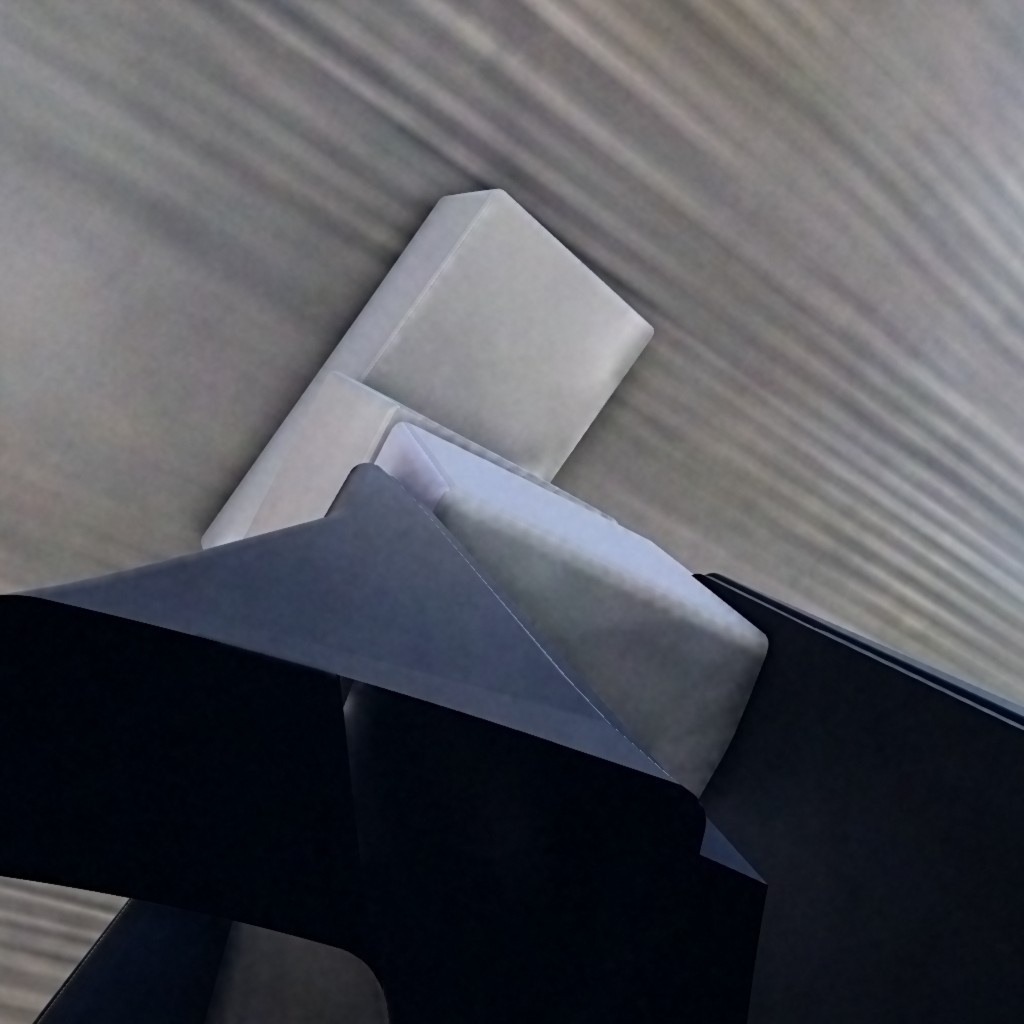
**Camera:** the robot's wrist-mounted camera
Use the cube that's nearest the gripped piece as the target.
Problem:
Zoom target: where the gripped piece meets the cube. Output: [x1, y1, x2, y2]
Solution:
[60, 260, 670, 870]
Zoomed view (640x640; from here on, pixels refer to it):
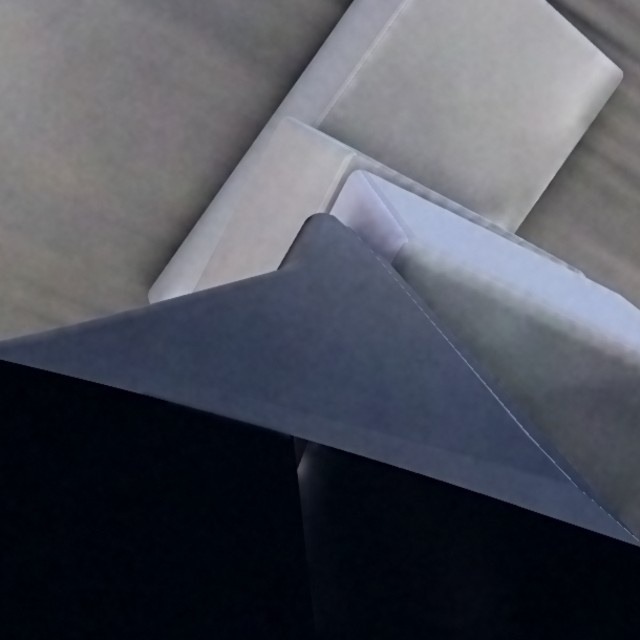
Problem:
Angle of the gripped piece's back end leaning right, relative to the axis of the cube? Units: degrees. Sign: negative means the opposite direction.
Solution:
-10
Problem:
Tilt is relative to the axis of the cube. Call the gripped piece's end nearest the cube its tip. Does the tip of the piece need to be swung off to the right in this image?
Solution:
No.
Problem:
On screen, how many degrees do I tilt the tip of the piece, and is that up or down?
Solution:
2°, up
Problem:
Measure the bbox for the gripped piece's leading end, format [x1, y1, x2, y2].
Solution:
[206, 161, 627, 558]
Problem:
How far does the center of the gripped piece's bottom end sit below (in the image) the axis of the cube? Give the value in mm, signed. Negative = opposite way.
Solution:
+0.4
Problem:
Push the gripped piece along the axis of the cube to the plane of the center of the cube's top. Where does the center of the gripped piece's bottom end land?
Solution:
[409, 358]
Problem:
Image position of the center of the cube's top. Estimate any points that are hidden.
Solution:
[412, 354]
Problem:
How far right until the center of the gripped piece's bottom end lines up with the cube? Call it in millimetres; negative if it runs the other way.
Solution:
+0.3
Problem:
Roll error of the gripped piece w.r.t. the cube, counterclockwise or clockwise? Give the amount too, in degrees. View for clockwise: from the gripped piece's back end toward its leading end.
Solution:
Counterclockwise, 2°
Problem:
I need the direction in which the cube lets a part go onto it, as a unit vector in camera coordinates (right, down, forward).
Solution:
[-0.38, -0.25, 0.89]
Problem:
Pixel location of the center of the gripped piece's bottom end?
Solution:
[422, 372]
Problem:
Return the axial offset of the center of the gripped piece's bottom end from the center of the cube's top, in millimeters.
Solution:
3.9 mm
